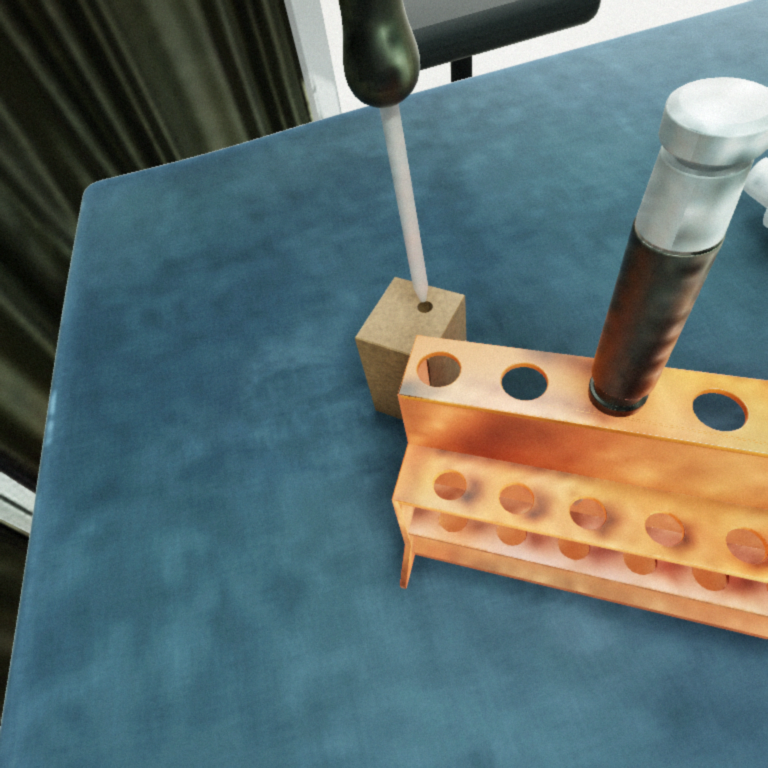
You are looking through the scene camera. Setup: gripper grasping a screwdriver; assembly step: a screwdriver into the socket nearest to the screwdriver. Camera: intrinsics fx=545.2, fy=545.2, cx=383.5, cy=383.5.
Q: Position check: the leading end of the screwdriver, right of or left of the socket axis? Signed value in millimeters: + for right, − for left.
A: 0
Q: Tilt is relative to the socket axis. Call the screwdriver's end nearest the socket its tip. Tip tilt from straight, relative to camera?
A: 5° toward the camera.
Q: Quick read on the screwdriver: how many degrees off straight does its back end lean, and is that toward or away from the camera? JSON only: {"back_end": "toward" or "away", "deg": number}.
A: {"back_end": "away", "deg": 5}
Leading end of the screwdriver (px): (423, 300)
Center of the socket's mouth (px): (425, 306)
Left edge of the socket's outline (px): (417, 307)
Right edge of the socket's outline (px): (432, 305)
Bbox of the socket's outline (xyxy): [417, 301, 432, 312]
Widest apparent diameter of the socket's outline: 16 px
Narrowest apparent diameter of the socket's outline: 12 px
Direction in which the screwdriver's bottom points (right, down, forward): [0.19, 0.63, 0.75]
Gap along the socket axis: 4 mm
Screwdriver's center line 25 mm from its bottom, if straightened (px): (417, 252)
